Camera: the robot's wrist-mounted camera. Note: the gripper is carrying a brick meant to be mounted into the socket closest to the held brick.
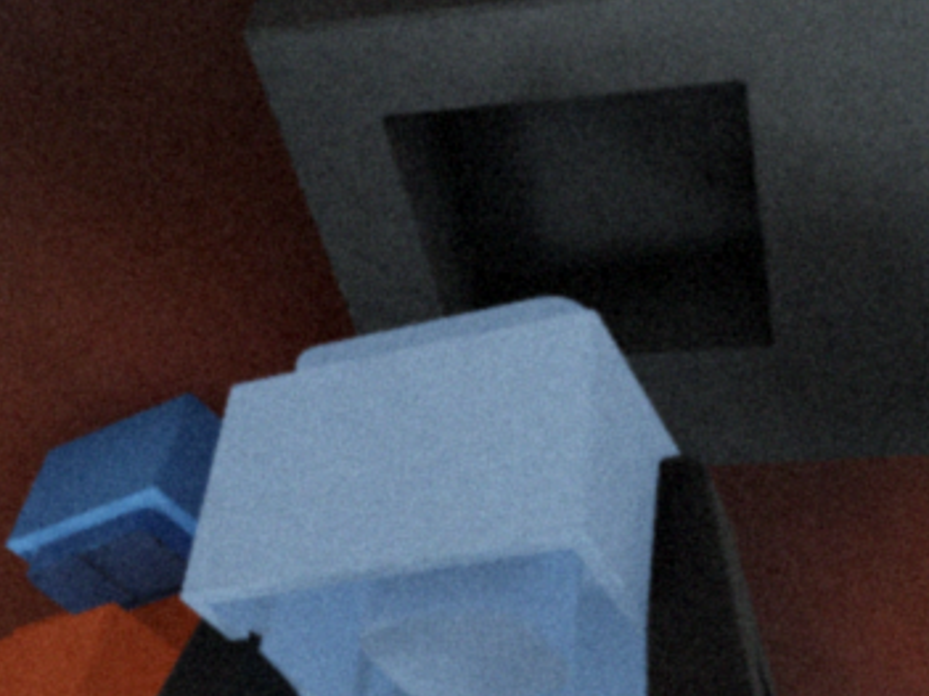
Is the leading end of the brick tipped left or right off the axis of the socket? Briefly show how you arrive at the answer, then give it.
Leading end at (490, 407)
20 mm back along its center line: (470, 616)
If it were straight, that would be at (458, 599)
The difference has a component of 13.2 px right
At about 12.84 px/mm, that's 13.2 / 12.84 = 1.0 mm
Its back end leans asin(1.0 / 20) = 3° that way, so its leading end points left
Answer: left
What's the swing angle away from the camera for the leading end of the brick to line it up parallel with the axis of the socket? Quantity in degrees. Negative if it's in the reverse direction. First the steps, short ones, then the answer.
If it were straight, the brick would be seen about 48° from end-on
It's seen about 55° from end-on
Its back end leans 55 - 48 = 7° farther from the camera, so its leading end points closer to the camera
Answer: 7
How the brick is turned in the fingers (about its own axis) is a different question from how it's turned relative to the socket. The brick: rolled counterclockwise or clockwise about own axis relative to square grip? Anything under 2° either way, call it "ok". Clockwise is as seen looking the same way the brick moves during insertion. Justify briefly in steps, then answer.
Across its leading end, its midline runs from (357, 433) to (633, 380)
Square in the fingers, that would run from (349, 423) to (638, 391)
So it's rolled about 7° counterclockwise
Answer: counterclockwise
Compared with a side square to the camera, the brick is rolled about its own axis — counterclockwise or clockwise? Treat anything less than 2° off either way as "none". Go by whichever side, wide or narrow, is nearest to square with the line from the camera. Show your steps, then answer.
Across its leading end, its midline runs from (357, 433) to (633, 380)
Square to the camera, that would run from (339, 393) to (640, 421)
So it's rolled about 27° counterclockwise
Answer: counterclockwise
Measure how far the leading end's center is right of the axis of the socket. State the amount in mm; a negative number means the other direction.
-6.9
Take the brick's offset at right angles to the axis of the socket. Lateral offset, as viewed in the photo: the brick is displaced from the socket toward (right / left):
Left
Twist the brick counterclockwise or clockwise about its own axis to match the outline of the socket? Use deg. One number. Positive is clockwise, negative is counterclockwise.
11
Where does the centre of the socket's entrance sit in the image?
(588, 237)
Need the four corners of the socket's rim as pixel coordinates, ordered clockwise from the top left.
(380, 115), (745, 79), (774, 346), (461, 366)
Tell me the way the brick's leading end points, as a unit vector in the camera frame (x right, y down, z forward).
[0.05, -0.77, 0.64]
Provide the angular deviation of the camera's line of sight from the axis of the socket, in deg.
41
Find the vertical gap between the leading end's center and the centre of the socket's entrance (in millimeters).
23.9
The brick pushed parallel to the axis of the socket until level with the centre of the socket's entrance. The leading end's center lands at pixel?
(520, 230)
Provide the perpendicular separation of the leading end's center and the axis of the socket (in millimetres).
6.9
